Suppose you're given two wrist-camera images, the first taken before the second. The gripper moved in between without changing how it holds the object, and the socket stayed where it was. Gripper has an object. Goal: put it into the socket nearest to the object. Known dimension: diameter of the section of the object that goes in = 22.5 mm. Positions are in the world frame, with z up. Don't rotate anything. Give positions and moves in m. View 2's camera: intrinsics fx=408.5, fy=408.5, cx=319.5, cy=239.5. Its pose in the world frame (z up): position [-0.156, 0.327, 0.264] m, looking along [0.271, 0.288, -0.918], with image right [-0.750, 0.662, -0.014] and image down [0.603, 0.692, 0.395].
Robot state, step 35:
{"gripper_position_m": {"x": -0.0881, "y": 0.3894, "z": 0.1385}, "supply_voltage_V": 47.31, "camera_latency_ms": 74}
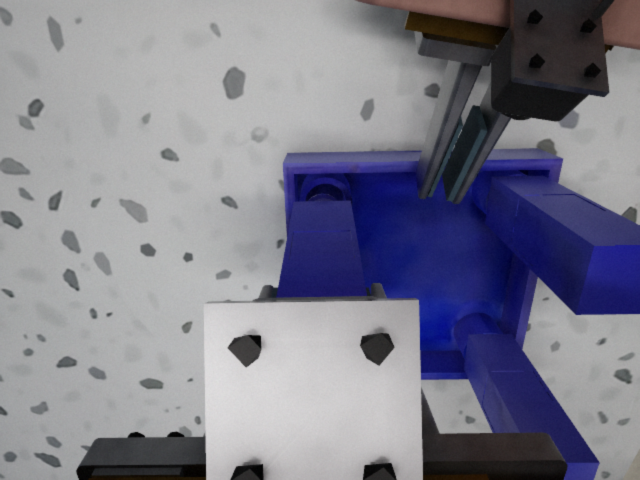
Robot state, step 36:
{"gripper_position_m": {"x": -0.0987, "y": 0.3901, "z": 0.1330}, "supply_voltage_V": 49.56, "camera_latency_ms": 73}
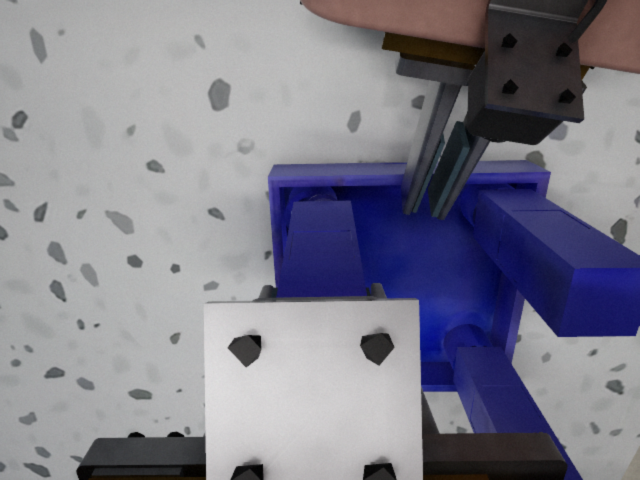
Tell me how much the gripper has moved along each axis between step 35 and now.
{"x": -0.0106, "y": 0.0007, "z": -0.0055}
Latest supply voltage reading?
49.56 V
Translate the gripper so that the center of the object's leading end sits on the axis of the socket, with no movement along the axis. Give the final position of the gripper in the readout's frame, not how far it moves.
{"x": -0.0900, "y": 0.3897, "z": 0.1330}
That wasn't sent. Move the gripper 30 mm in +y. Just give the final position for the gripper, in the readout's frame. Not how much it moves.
{"x": -0.0987, "y": 0.4201, "z": 0.1330}
